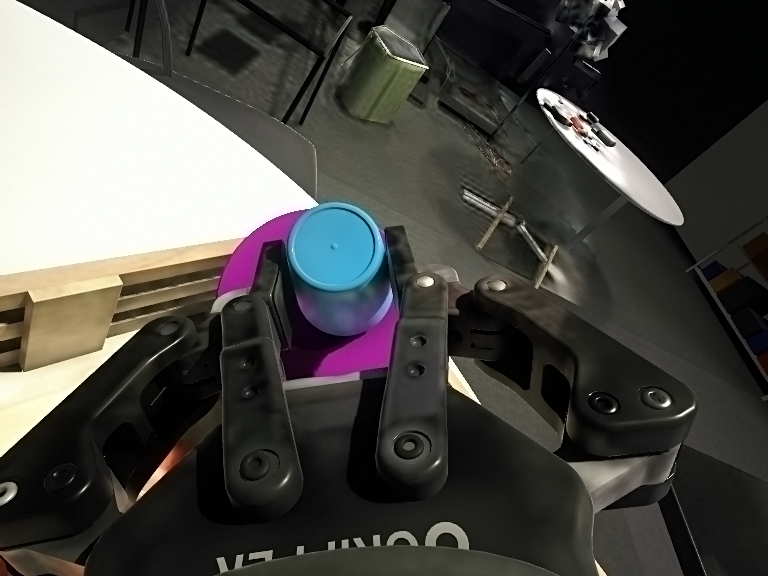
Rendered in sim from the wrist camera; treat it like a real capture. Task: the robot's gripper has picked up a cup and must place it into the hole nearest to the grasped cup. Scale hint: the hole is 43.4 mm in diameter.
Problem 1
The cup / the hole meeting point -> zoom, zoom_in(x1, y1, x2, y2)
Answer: zoom_in(240, 140, 540, 440)
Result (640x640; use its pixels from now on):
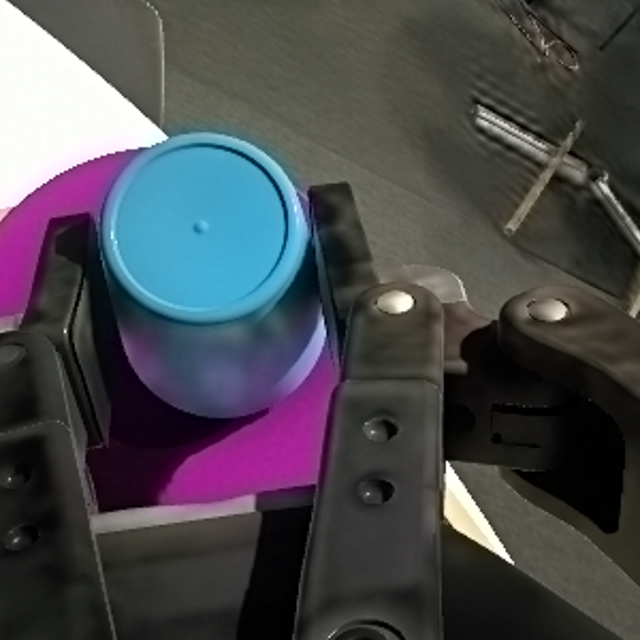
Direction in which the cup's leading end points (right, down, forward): [-0.01, 0.25, 0.97]
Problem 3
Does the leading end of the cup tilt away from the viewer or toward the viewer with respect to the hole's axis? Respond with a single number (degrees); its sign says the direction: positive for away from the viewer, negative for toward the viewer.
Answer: 1
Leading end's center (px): (224, 315)
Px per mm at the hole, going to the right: 5.1
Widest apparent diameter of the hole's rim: 220 px
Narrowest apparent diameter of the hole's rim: 208 px
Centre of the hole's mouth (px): (161, 339)
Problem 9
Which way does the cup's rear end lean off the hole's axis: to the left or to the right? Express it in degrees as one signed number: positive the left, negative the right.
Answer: 1
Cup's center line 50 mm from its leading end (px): (202, 233)
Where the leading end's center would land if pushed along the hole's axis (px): (225, 320)
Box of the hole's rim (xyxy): [52, 237, 270, 448]
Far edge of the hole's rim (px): (129, 242)
